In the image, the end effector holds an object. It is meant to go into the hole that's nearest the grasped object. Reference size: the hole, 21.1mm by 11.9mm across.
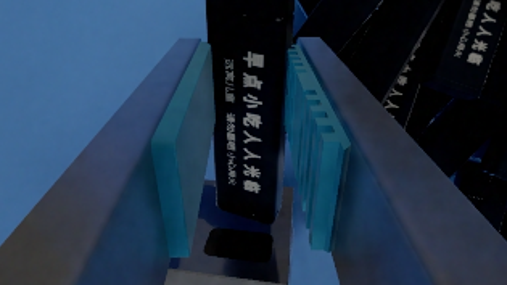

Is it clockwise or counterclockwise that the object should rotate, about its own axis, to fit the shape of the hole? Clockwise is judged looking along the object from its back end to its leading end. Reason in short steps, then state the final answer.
Across its leading end, its midline runs from (221, 198) to (278, 215)
Matched to the hole, that would run from (219, 202) to (279, 210)
So it's rolled about 13° clockwise
Final answer: counterclockwise
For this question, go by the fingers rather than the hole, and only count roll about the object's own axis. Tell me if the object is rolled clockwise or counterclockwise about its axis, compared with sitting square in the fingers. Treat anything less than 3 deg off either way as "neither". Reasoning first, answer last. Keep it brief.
Across its leading end, its midline runs from (221, 198) to (278, 215)
Square in the fingers, that would run from (218, 206) to (279, 206)
So it's rolled about 23° clockwise
Final answer: clockwise
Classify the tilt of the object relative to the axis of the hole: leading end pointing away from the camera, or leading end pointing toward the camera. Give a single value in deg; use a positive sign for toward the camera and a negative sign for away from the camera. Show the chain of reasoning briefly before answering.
If it were straight, the object would be seen about 51° from end-on
It's seen about 45° from end-on
Its back end leans 51 - 45 = 6° toward the camera, so its leading end points away from the camera
Final answer: -6
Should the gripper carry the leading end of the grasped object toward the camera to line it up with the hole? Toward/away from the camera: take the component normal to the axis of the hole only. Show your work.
Leading end at (249, 206), hole at (238, 243)
Gap along the axis ≈ 9.3 mm
Pushed straight in, it lands at (249, 229)
Its miss has a component of 14.5 px away from the camera
Scale that way ≈ 2.29 px/mm
Offset = 14.5 / 2.29 = 6.3 mm
Final answer: yes
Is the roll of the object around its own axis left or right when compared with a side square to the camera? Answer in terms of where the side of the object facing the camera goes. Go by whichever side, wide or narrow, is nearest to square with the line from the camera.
left
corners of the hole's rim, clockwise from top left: (212, 226), (273, 234), (270, 263), (201, 254)
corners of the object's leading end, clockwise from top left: (228, 187), (283, 203), (272, 228), (213, 209)
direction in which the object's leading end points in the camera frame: [0.00, 0.90, 0.44]
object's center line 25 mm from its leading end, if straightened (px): (247, 138)
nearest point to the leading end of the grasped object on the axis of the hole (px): (238, 220)
